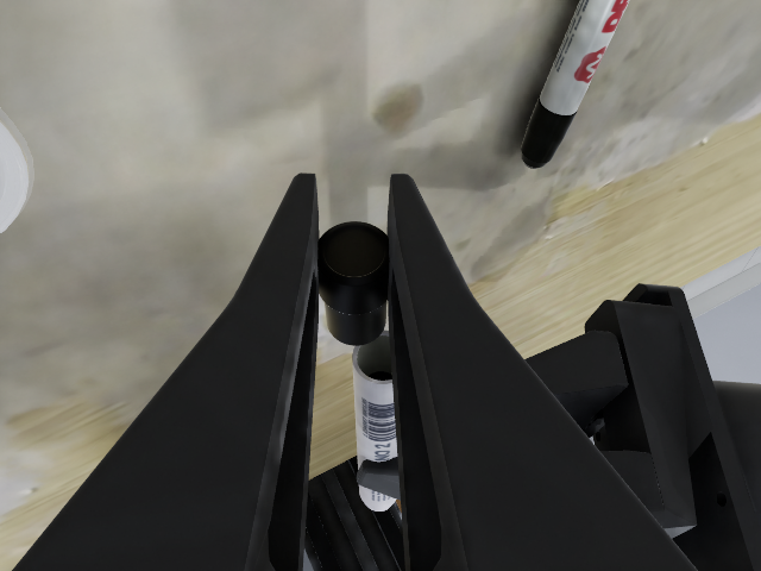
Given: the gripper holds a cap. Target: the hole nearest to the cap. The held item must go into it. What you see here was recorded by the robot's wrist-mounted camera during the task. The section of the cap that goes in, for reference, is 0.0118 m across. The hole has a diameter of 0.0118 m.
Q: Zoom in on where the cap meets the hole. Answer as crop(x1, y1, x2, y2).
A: crop(180, 180, 460, 460)
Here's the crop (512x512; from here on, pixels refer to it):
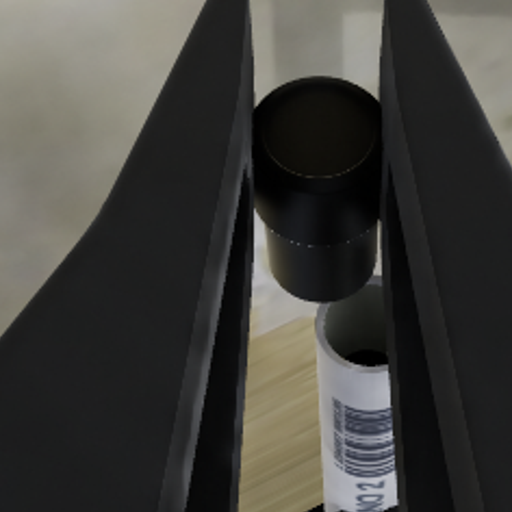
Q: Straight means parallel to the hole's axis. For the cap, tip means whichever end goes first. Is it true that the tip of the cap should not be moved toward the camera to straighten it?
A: No
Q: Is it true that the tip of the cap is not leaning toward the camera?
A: Yes
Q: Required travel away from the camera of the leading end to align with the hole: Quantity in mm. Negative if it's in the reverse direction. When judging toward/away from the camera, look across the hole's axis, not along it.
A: +3.8
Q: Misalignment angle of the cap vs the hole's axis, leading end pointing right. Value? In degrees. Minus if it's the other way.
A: 0
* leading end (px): (322,257)
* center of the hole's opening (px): (371,322)
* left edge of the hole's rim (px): (322,322)
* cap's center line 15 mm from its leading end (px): (320,182)
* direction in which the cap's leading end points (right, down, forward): [-0.02, 0.53, 0.84]
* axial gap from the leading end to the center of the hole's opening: 22.1 mm
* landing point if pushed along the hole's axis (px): (326,349)
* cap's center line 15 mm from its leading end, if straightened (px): (319,178)
